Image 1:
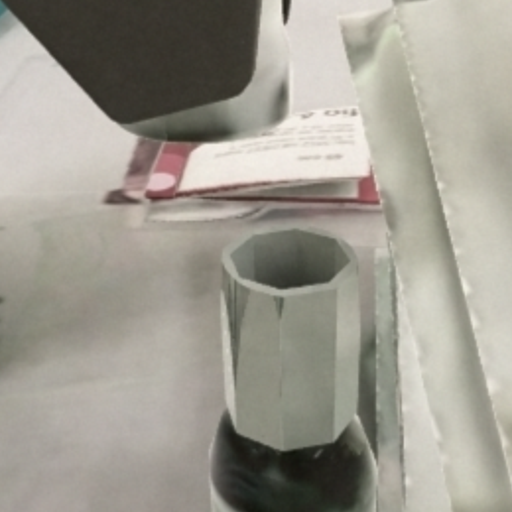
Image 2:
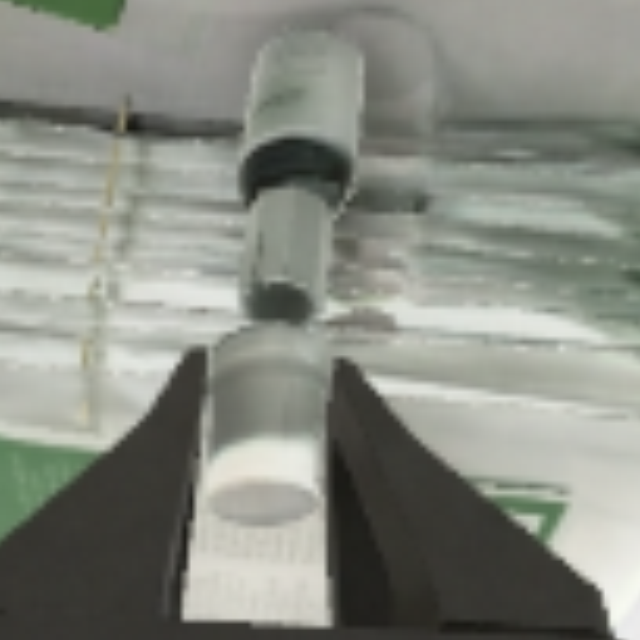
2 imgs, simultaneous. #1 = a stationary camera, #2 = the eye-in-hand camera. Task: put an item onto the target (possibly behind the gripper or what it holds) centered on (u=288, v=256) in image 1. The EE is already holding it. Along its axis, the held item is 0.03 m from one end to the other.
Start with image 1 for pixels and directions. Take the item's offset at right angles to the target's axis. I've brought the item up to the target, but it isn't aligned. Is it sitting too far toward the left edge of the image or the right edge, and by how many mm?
The left edge, 9.6 mm

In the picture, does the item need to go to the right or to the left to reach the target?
It needs to go to the right.

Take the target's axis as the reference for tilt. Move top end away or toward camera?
toward

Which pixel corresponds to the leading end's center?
[200, 112]

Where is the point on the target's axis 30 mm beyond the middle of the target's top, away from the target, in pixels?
[285, 5]

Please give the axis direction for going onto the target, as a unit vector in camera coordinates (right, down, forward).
[0.07, 0.85, 0.52]

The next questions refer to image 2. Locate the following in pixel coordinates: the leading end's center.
[271, 354]

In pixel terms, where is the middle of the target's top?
[280, 305]

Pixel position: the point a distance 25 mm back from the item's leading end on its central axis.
[263, 480]

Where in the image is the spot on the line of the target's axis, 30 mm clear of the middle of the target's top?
[265, 438]

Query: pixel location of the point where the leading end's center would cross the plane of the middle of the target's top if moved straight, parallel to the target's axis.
[280, 273]

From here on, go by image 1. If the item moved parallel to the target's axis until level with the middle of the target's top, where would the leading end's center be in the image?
[209, 256]

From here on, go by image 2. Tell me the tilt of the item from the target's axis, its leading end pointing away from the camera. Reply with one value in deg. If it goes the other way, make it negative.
0

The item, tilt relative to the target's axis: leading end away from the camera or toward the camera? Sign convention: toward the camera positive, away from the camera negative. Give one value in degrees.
0
